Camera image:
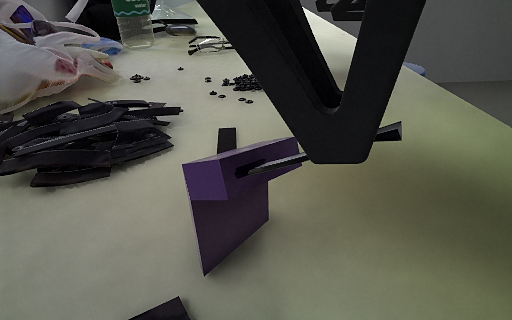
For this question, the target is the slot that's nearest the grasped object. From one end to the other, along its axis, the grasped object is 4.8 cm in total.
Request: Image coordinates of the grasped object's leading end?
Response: [257, 168]
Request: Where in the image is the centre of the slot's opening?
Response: [251, 168]
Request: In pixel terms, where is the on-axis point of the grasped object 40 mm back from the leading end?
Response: [372, 136]
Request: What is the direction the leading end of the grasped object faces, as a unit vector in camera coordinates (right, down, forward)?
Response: [-0.78, 0.24, 0.58]
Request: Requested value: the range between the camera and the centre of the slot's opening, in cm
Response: 10.9 cm
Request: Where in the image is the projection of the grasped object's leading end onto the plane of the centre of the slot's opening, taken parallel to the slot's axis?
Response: [251, 169]
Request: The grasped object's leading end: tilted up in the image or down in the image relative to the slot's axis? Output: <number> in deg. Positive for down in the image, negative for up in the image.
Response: 9
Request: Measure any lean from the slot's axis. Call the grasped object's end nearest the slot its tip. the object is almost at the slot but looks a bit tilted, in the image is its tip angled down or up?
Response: its tip is angled down.
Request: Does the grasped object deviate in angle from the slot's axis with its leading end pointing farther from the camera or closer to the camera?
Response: closer
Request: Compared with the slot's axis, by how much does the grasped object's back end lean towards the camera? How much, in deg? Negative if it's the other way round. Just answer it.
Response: -5
